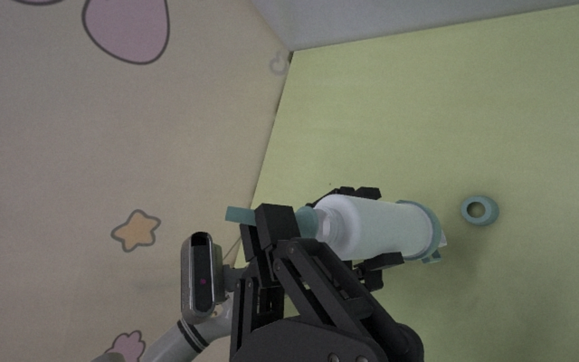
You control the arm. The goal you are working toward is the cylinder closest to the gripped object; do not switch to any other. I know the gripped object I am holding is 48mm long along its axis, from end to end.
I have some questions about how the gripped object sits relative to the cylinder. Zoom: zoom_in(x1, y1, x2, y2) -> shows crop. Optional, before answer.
zoom_in(180, 120, 370, 310)
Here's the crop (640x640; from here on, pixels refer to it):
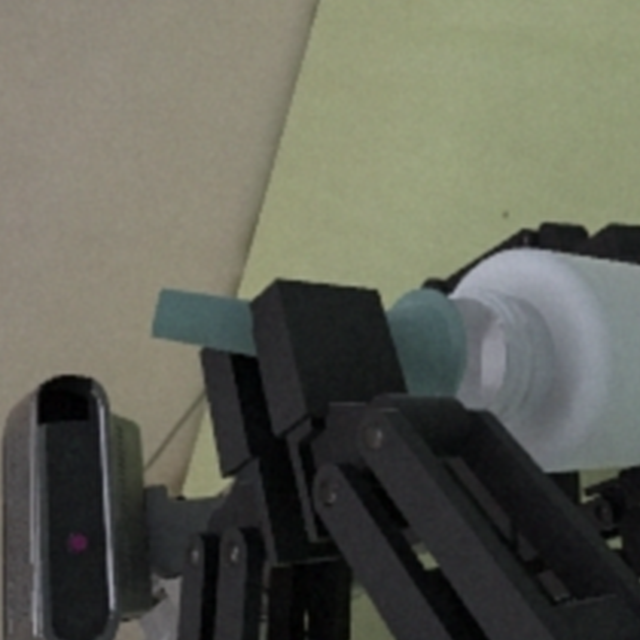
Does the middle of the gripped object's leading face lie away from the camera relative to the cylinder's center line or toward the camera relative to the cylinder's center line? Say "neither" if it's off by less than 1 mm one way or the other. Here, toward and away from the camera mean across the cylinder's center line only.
Toward
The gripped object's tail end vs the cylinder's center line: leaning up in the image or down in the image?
Up
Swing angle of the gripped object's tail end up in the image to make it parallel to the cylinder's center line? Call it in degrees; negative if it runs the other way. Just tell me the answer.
-4
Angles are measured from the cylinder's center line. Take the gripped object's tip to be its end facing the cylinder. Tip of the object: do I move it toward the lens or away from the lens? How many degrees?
Away from the lens, 3°
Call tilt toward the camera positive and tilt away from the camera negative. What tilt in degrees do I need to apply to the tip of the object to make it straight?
-3°
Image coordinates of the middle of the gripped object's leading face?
(420, 355)
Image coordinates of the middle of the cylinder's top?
(460, 355)
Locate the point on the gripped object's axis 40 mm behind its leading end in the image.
(200, 319)
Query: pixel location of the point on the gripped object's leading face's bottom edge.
(413, 423)
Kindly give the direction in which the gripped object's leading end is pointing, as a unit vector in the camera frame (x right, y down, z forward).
[0.79, 0.22, 0.58]
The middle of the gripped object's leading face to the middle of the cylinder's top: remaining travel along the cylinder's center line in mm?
17 mm
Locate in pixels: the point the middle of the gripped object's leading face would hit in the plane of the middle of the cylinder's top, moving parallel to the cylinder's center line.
(491, 359)
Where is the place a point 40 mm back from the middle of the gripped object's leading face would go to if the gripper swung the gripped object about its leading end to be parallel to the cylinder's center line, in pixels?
(205, 341)
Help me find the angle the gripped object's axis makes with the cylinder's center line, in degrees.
5°
